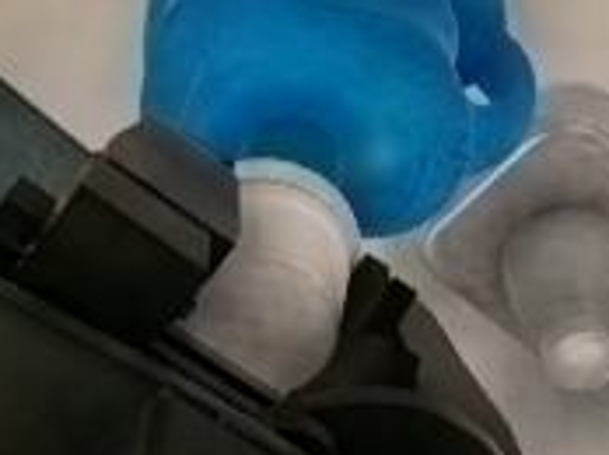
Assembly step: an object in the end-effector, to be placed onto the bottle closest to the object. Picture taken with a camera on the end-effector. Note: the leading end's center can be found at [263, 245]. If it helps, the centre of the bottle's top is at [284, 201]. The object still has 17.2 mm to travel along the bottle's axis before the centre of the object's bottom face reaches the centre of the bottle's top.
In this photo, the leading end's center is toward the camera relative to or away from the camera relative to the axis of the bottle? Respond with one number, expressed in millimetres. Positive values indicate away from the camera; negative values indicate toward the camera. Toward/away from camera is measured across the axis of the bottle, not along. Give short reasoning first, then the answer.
Leading end at [263, 245], bottle at [284, 201]
Gap along the axis ≈ 17.2 mm
Pushed straight on, it lands at [276, 181]
Its miss has a component of 18.4 px toward the camera
Scale that way ≈ 6.0 px/mm
Offset = 18.4 / 6.0 = 3.1 mm
Answer: -3.1
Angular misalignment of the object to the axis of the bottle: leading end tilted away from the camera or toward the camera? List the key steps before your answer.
If it were straight, the object would be seen about 33° from end-on
It's seen about 24° from end-on
Its rear end leans 33 - 24 = 9° toward the camera, so its leading end points away from the camera
Answer: Away
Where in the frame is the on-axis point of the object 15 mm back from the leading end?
[258, 295]
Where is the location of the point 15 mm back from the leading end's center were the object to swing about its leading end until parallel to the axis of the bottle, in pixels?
[250, 309]
